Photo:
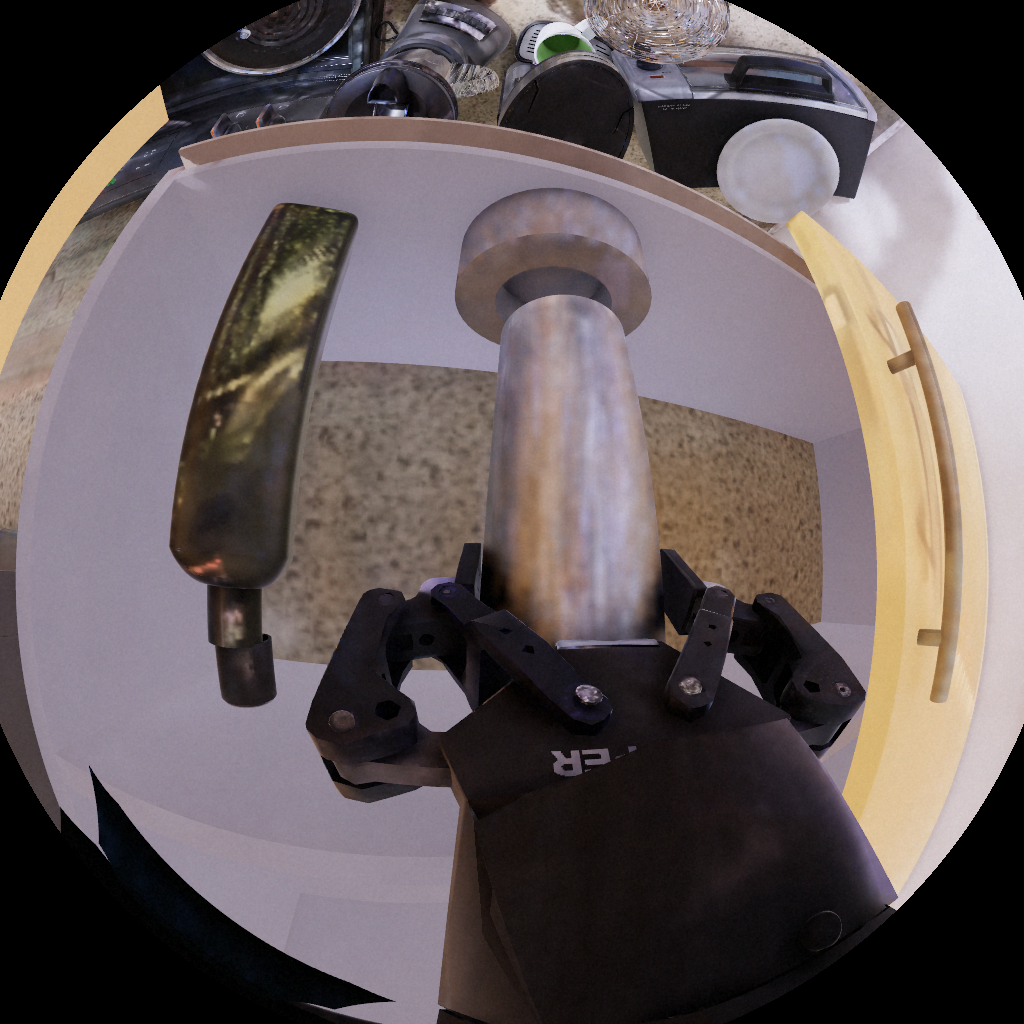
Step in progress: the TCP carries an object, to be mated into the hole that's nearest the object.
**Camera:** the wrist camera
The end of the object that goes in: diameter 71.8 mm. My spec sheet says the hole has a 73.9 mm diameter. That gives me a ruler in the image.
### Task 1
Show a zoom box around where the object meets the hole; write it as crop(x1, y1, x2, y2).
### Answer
crop(240, 190, 800, 750)
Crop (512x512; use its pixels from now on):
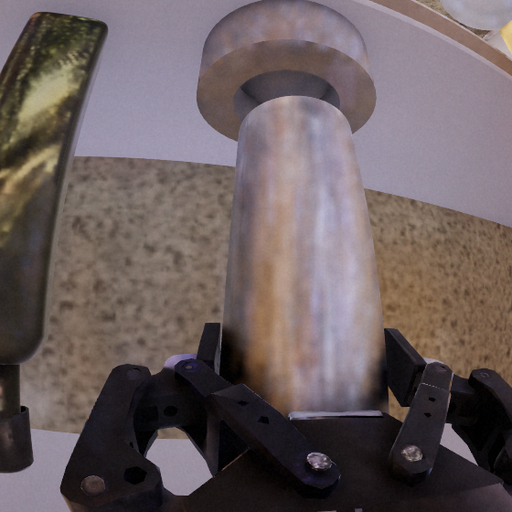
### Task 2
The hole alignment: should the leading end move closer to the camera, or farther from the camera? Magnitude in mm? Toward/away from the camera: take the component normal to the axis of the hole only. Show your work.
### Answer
Leading end at [295, 137], hole at [286, 105]
Gap along the axis ≈ 33.8 mm
Pushed straight in, it lands at [293, 97]
Its miss has a component of 8.5 px closer to the camera
Scale that way ≈ 0.89 px/mm
Offset = 8.5 / 0.89 = 9.6 mm
Answer: farther, 9.6 mm
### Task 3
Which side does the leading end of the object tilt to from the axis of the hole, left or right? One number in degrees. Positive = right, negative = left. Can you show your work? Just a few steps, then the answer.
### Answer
Leading end at [295, 137]
50 mm back along its center line: [299, 202]
If it were straight, that would be at [296, 209]
The difference has a component of 2.2 px right
At about 1.77 px/mm, that's 2.2 / 1.77 = 1.2 mm
Its back end leans asin(1.2 / 50) = 1° that way, so its leading end points left
Answer: -1
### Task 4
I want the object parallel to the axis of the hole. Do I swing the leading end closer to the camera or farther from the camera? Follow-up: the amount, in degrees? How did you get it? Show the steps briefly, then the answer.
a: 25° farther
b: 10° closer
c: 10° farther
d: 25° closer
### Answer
Leading end at [295, 137]
50 mm back along its center line: [299, 202]
If it were straight, that would be at [296, 209]
The difference has a component of 6.0 px closer to the camera
At about 0.68 px/mm, that's 6.0 / 0.68 = 8.8 mm
Its back end leans asin(8.8 / 50) = 10° that way, so its leading end points farther from the camera
Answer: b
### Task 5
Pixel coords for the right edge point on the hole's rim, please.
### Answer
[339, 106]
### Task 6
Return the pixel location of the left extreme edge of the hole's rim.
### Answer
[233, 107]
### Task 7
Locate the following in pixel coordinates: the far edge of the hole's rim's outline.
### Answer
[287, 134]
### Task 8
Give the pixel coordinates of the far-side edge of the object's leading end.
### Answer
[295, 171]
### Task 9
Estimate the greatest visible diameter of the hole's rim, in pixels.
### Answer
107 px
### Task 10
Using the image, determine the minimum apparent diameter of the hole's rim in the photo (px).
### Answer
64 px
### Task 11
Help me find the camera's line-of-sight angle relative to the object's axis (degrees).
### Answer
46°
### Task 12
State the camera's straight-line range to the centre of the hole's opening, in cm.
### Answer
25.4 cm
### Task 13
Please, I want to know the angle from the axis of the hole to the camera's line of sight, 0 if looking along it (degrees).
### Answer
51°
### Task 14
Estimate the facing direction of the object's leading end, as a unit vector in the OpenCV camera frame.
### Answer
[0.03, -0.95, 0.31]
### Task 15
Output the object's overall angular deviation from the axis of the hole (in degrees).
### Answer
10°
